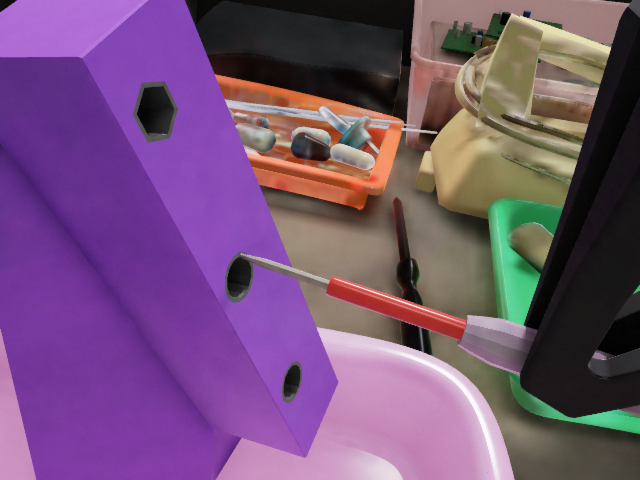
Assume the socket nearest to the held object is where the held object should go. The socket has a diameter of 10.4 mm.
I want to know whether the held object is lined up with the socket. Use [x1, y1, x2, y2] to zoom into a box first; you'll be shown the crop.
[180, 170, 370, 360]
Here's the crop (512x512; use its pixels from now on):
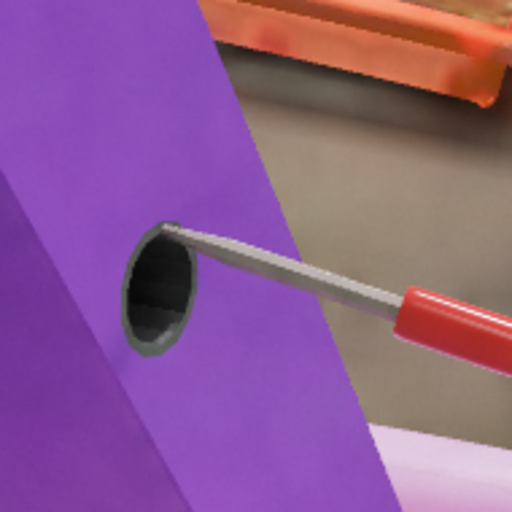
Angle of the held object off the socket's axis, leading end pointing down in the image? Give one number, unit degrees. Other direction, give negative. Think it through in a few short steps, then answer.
Leading end at (162, 229)
20 mm back along its center line: (379, 302)
If it were straight, that would be at (366, 263)
The difference has a component of 36.5 px down in the image
At about 11.9 px/mm, that's 36.5 / 11.9 = 3.1 mm
Its back end leans asin(3.1 / 20) = 9° that way, so its leading end points up in the image
Answer: -9
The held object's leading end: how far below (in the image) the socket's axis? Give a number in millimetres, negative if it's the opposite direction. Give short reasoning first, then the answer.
Leading end at (162, 229), socket at (160, 289)
Gap along the axis ≈ 1.1 mm
Pushed straight in, it lands at (152, 228)
Its miss has a component of 58.9 px up in the image
Scale that way ≈ 11.33 px/mm
Offset = 58.9 / 11.33 = 5.2 mm
Answer: -5.2
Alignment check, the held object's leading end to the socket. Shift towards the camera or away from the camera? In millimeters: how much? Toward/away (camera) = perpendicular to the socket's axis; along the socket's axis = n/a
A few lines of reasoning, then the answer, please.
Leading end at (162, 229), socket at (160, 289)
Gap along the axis ≈ 1.1 mm
Pushed straight in, it lands at (152, 228)
Its miss has a component of 18.9 px towards the camera
Scale that way ≈ 6.17 px/mm
Offset = 18.9 / 6.17 = 3.1 mm
Answer: away, 3.1 mm
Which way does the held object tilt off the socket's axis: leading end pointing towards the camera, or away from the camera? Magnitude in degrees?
towards, 20°
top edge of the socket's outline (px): (170, 231)
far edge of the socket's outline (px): (190, 293)
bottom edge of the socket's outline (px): (150, 347)
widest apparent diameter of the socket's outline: 116 px
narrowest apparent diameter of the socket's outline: 62 px
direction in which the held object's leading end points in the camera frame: [-0.94, -0.31, 0.10]
